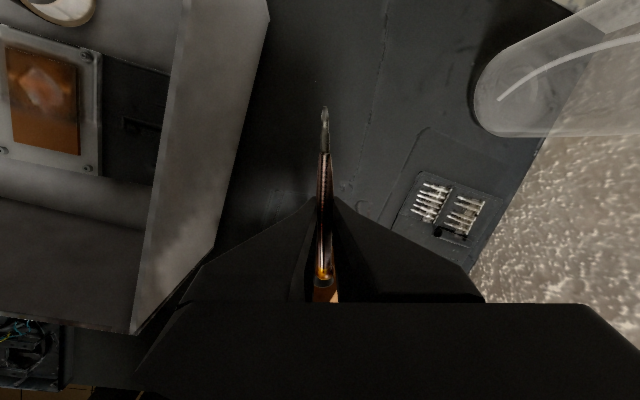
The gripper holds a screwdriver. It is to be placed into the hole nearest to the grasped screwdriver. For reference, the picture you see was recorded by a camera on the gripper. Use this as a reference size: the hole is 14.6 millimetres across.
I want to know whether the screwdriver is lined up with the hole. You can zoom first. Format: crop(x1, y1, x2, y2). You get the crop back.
crop(260, 180, 380, 300)
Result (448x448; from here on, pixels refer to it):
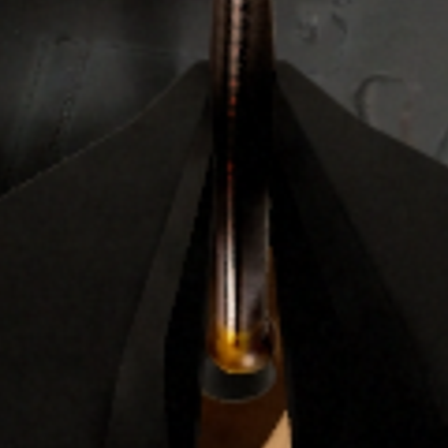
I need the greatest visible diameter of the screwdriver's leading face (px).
71
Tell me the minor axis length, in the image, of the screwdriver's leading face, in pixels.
61
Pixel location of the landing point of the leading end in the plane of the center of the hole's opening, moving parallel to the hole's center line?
(241, 367)
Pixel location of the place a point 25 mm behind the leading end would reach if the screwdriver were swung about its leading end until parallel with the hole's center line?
(240, 226)
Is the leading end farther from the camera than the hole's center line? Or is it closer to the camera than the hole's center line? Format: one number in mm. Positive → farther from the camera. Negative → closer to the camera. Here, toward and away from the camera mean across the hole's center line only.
1.7
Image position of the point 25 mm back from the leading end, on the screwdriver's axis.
(242, 255)
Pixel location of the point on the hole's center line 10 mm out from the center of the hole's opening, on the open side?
(233, 327)
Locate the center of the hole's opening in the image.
(233, 373)
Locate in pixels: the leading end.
(241, 345)
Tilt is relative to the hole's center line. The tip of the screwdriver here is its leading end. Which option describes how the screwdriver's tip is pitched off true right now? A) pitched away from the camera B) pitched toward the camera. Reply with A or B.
A
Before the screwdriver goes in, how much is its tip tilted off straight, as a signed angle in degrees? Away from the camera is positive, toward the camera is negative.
+19°
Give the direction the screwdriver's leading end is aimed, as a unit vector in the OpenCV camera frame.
[0.01, 0.83, 0.55]
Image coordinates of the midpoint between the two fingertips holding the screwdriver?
(241, 96)
